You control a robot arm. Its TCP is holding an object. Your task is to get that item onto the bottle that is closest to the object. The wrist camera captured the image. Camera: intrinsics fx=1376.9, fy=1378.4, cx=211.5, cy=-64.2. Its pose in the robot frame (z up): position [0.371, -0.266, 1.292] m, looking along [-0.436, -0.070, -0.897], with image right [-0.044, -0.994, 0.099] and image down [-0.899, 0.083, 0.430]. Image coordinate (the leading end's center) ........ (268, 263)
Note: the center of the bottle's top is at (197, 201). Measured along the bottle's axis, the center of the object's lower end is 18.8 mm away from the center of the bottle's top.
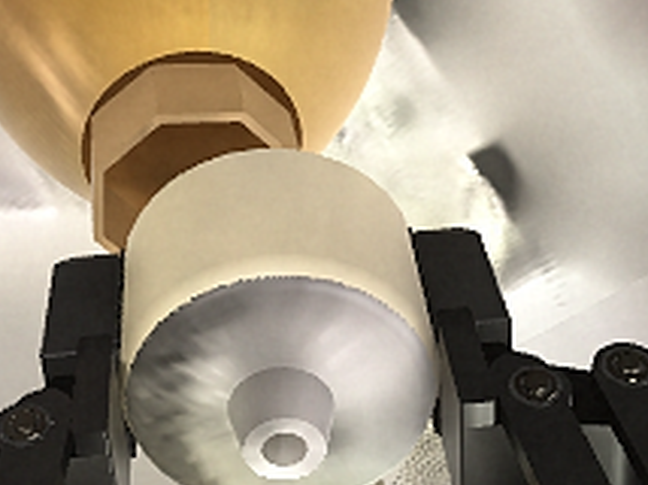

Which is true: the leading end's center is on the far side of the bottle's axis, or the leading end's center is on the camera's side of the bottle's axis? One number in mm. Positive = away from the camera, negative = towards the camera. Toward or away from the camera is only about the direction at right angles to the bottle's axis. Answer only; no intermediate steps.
-2.6
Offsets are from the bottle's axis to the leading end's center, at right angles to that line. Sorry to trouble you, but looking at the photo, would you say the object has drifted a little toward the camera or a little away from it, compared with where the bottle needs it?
toward
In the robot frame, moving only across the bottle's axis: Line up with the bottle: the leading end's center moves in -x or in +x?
-x
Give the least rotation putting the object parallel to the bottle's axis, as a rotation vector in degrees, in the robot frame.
[5, -1, 0]
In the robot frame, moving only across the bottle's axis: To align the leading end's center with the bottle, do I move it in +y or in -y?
+y
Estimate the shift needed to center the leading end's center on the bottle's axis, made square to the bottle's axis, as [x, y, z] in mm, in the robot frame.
[-3.4, 7.6, 0.0]
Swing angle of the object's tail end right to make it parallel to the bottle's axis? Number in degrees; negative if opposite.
5
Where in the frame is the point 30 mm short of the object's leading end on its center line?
(282, 442)
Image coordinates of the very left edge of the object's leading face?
(126, 282)
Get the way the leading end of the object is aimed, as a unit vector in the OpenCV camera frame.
[-0.01, -0.43, 0.90]
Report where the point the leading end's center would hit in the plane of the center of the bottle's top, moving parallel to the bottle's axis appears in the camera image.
(250, 177)
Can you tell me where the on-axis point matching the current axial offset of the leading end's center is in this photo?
(211, 290)
